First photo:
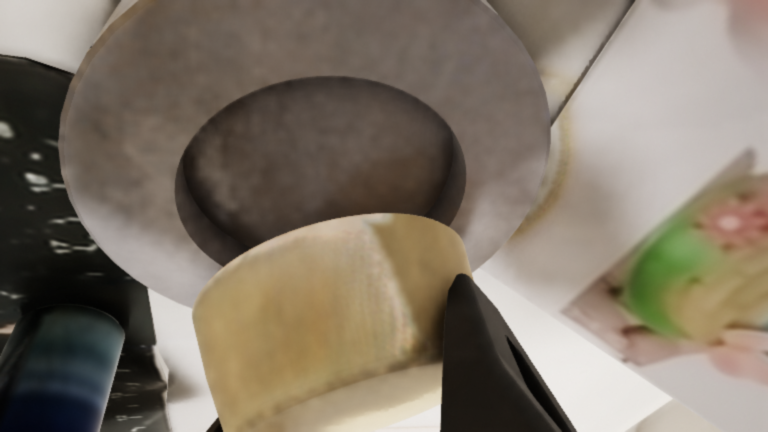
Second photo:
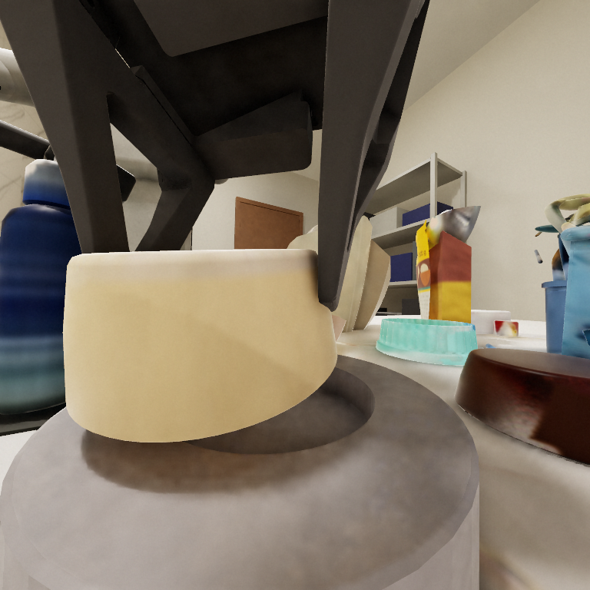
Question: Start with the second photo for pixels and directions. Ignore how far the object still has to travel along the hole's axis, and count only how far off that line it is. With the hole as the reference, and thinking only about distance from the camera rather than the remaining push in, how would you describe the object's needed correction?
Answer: Further from the camera
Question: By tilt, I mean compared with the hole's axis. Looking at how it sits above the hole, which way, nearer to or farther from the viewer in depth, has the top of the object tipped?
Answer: Toward the viewer
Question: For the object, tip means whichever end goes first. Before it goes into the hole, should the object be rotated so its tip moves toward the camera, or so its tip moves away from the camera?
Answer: It should be rotated so its tip moves toward the camera.
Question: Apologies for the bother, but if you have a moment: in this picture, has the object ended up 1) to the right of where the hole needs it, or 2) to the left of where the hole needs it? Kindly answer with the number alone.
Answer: 2
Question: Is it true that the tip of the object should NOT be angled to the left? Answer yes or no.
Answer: no
